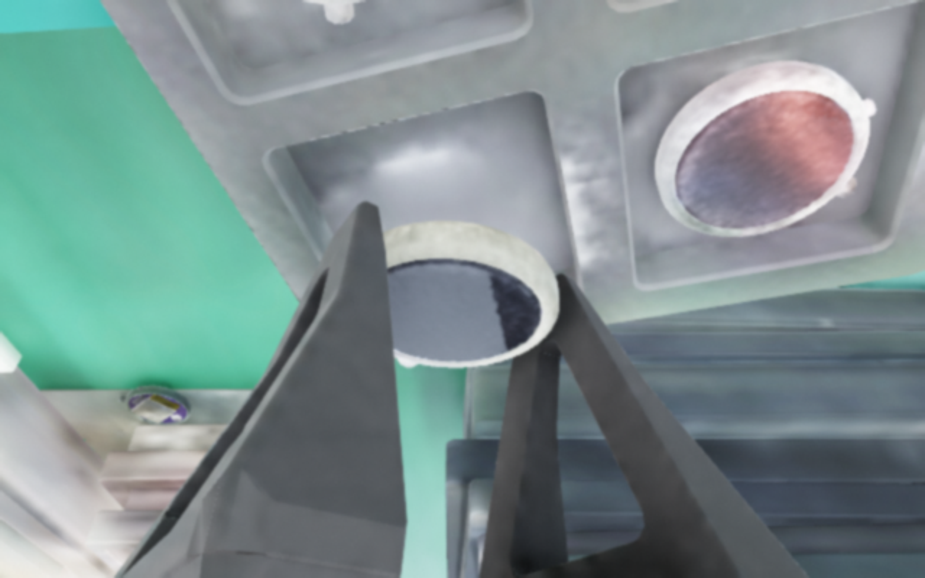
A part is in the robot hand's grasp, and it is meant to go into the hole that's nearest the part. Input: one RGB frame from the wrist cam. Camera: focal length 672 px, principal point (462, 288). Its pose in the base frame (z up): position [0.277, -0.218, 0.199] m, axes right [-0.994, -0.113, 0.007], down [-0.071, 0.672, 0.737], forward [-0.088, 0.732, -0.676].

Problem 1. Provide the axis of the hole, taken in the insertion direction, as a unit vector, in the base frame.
[0.00, 0.00, -1.00]
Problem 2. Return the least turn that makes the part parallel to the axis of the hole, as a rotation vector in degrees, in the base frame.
[7, -2, 0]
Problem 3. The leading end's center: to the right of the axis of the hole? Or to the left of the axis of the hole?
right
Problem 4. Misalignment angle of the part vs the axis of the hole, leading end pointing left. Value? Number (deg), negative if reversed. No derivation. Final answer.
-2
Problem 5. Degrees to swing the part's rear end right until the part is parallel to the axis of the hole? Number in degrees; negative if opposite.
2
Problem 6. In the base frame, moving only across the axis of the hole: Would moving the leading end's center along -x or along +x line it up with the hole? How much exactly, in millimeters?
+x, 2.2 mm
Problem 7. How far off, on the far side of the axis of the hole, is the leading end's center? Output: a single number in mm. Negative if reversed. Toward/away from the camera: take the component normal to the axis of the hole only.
-4.6
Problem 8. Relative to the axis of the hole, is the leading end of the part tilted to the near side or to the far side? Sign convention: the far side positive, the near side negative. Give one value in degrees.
-7
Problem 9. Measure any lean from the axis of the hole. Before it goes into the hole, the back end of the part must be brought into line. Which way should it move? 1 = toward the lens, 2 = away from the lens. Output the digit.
1
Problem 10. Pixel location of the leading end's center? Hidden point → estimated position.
(450, 285)
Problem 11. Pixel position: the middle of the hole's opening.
(439, 235)
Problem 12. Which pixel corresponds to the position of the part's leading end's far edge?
(449, 340)
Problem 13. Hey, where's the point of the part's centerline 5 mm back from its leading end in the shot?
(448, 304)
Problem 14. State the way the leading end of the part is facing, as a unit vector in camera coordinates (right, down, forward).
[0.04, -0.81, 0.59]
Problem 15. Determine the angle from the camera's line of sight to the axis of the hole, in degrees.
43 degrees
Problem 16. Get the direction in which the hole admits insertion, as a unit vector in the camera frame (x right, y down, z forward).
[-0.01, -0.74, 0.68]
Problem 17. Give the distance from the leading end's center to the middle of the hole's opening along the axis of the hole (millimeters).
20.6 mm
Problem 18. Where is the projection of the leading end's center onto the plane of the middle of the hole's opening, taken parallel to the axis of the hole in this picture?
(450, 220)
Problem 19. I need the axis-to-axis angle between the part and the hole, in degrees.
7 degrees
